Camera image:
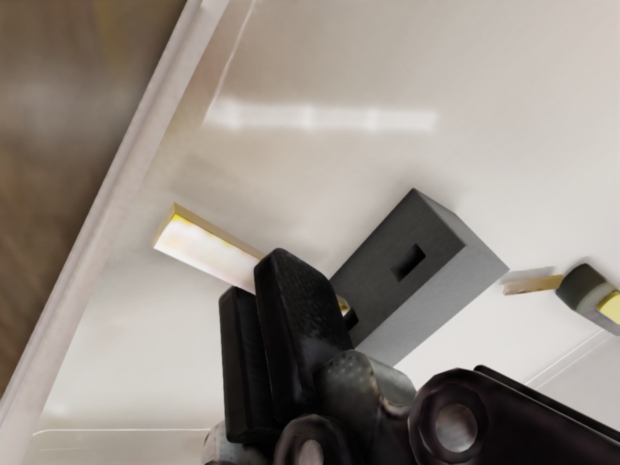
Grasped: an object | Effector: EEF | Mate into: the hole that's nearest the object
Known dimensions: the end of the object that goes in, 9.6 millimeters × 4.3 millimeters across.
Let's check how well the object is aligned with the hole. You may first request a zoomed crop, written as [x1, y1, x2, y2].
[290, 270, 390, 370]
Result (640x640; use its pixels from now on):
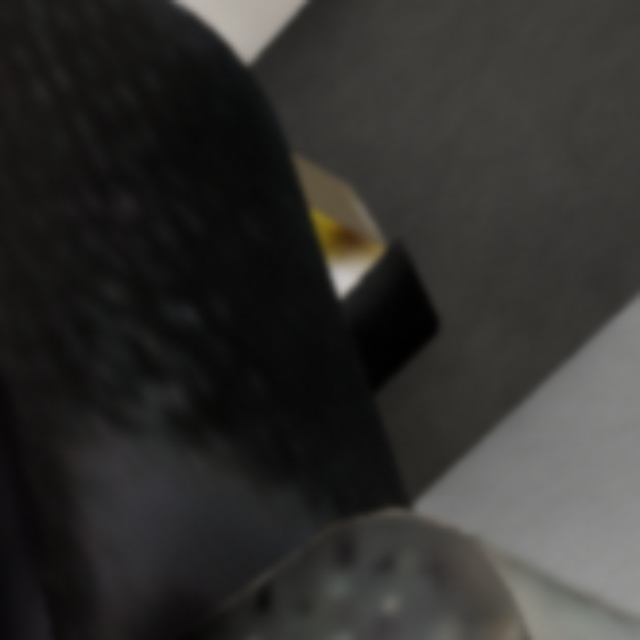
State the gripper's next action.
Swing the object's tail end 9 degrees down in the image and 4 degrees away from the camera, pivoting on its leading end. Turn it 8 degrees clockwise, as seen from its tail end. Move the object 2.2 mm down in the image and 1.1 mm away from the camera. Then slide it straight in.
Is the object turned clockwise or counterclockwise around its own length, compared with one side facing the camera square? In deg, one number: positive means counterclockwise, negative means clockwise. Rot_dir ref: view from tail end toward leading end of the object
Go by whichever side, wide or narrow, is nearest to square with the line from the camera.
-27
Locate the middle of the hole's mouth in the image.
(350, 350)
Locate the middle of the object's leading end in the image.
(307, 291)
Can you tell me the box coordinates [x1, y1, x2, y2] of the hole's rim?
[264, 235, 443, 464]
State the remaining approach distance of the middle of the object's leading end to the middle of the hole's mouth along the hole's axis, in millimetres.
4.5 mm
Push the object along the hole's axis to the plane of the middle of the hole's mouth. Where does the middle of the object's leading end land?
(375, 306)
